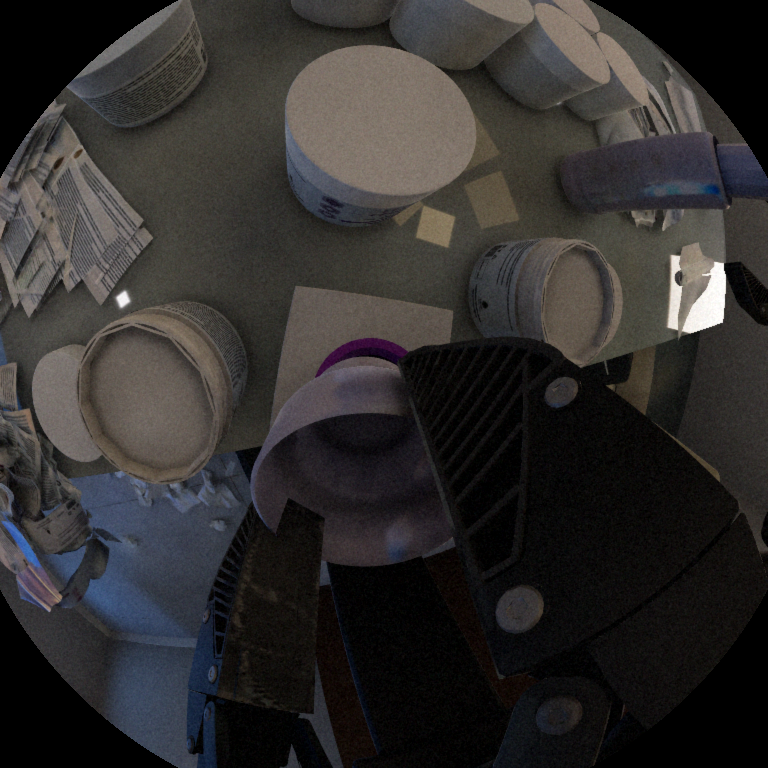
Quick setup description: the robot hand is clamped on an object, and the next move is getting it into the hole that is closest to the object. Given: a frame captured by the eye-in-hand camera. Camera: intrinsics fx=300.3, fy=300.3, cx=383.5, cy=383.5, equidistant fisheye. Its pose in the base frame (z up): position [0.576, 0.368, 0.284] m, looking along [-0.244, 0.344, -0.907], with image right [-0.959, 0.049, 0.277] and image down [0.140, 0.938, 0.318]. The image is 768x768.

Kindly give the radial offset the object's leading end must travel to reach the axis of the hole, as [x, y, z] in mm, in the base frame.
[-3.7, -3.9, -0.9]
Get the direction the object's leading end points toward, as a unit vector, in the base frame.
[-0.21, -0.09, -0.97]
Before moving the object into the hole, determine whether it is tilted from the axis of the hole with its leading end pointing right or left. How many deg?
left, 1 degree
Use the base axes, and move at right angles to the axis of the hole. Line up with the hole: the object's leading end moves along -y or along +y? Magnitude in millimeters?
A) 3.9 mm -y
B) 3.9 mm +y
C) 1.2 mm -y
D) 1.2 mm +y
A
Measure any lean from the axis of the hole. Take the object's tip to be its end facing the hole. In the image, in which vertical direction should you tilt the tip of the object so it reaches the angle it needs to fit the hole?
Down
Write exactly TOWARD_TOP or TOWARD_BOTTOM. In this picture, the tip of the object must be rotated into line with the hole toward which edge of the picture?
TOWARD_BOTTOM
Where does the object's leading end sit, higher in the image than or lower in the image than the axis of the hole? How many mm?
lower, 4.5 mm
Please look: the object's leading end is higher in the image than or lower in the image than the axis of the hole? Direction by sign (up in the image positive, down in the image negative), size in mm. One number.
-4.5
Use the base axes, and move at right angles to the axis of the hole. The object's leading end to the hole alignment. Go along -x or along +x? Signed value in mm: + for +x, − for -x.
-3.7
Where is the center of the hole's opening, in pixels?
(370, 396)
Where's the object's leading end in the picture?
(364, 406)
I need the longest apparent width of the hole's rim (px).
98 px
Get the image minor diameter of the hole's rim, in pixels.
97 px
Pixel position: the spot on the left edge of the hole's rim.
(321, 396)
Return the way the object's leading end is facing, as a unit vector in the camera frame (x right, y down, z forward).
[-0.07, -0.43, 0.90]
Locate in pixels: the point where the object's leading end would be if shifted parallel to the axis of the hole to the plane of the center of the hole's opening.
(364, 405)
